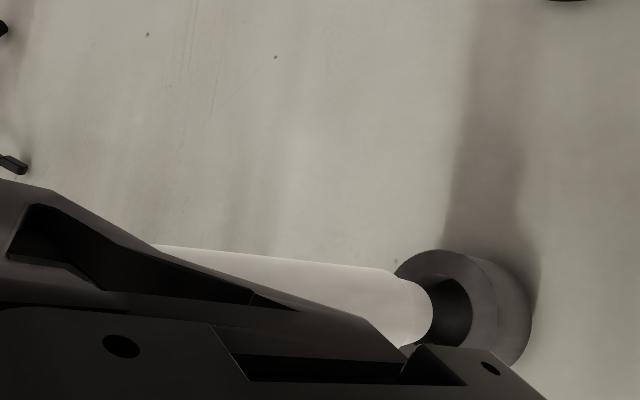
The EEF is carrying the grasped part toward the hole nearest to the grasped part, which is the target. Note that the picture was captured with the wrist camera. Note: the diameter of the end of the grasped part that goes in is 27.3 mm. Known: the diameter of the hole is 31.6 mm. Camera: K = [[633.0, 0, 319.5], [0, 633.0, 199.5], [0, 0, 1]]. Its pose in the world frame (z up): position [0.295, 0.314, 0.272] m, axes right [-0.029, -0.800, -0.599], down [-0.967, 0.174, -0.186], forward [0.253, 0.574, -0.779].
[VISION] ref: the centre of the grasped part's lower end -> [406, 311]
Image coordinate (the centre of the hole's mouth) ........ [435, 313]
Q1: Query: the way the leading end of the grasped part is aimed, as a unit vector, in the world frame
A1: [0.06, 0.00, -1.00]

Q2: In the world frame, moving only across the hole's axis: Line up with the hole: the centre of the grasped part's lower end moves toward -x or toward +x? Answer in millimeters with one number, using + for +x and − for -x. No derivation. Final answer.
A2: -0.5

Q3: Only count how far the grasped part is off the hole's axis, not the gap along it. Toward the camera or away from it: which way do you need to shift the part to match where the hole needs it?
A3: Toward

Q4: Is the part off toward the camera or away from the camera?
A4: away from the camera

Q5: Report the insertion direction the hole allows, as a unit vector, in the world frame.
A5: [0.00, 0.00, -1.00]
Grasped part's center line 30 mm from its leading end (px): [364, 312]
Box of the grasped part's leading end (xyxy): [379, 280, 434, 343]
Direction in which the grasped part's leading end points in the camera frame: [0.60, 0.13, 0.79]
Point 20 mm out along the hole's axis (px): [411, 311]
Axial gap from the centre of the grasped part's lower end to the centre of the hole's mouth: 13.5 mm
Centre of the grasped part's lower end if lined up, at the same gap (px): [419, 312]
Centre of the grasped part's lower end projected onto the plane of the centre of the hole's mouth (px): [422, 313]
